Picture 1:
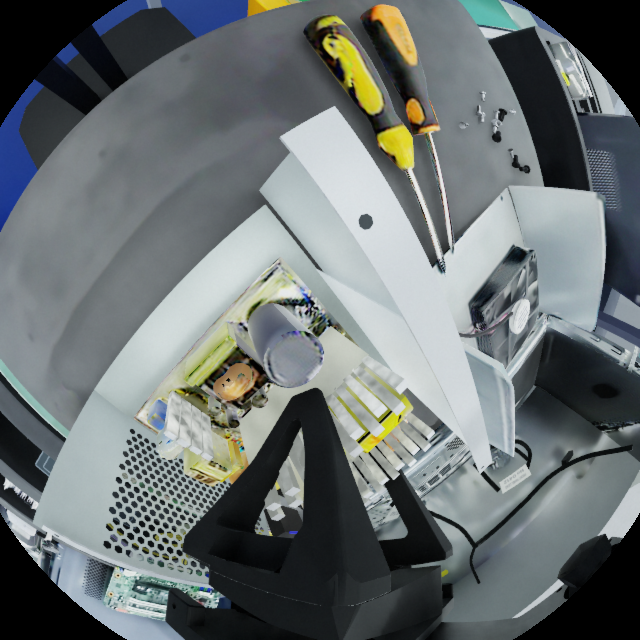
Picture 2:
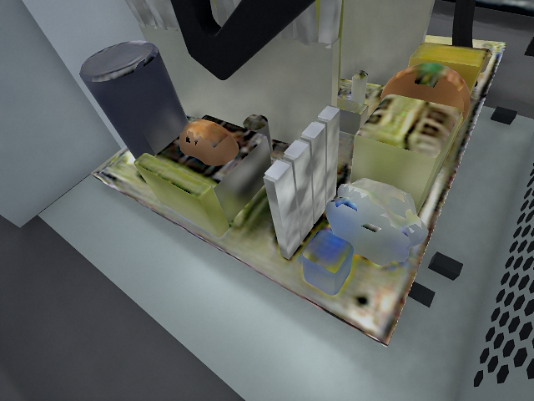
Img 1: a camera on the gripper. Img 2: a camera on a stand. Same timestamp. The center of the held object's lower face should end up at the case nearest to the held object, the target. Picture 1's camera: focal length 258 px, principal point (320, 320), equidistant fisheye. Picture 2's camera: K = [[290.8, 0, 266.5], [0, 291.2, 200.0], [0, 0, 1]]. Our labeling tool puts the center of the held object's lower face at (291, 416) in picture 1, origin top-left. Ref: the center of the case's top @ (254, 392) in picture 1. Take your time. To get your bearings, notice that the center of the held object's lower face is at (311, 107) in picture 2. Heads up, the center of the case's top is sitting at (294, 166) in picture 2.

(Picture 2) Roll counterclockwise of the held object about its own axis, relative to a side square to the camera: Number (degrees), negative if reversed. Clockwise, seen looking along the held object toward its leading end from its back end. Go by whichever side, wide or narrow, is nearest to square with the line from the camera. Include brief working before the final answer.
Across its leading end, its midline runs from (210, 83) to (466, 145)
Square to the camera, that would run from (182, 119) to (462, 94)
So it's rolled about 30° clockwise
So: -30

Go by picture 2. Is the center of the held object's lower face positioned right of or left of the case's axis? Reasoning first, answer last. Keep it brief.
Leading end at (311, 107), case at (294, 166)
Gap along the axis ≈ 9.9 mm
Pushed straight on, it lands at (310, 127)
Its miss has a component of 15.4 px right
Scale that way ≈ 2.47 px/mm
Offset = 15.4 / 2.47 = 6.2 mm
So: Right

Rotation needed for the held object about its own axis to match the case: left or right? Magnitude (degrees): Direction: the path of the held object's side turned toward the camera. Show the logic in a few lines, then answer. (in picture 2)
Across its leading end, its midline runs from (210, 83) to (466, 145)
Matched to the case, that would run from (212, 82) to (465, 148)
So it's rolled about 2° right
So: 2° left

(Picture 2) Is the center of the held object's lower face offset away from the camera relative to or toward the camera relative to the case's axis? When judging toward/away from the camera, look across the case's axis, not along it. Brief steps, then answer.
Picture 2: leading end at (311, 107), case at (294, 166)
Picture 1: leading end at (291, 416), case at (254, 392)
Let g be the gap along the axis, d the offset away from picture 2's camera, and s the offset to the right in picture 2
s ≈ 6.2 mm
In picture 2 it looks 23.0 mm out along the axis: 0.68 g + 0.74 d - 0.03 s = 23.0
In picture 1 it looks 18.1 mm across the axis (right is positive): 0.92 d - 0.4 s = 18.1
Solving: g = 9.8 mm, d = 22.4 mm
So: Away

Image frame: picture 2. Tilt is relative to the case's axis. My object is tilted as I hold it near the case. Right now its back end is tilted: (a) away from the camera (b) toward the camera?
a

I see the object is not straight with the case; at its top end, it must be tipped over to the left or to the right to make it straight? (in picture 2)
It must be tipped to the right.
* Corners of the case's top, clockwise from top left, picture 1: (265, 203), (399, 379), (258, 488), (93, 389)
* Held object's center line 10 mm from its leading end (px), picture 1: (297, 427)
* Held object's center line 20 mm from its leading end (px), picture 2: (309, 57)
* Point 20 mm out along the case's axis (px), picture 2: (293, 124)
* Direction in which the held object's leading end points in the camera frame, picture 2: [0.15, 0.63, 0.76]
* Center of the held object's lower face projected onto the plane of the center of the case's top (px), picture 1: (287, 405)

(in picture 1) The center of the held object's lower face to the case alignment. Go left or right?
Left
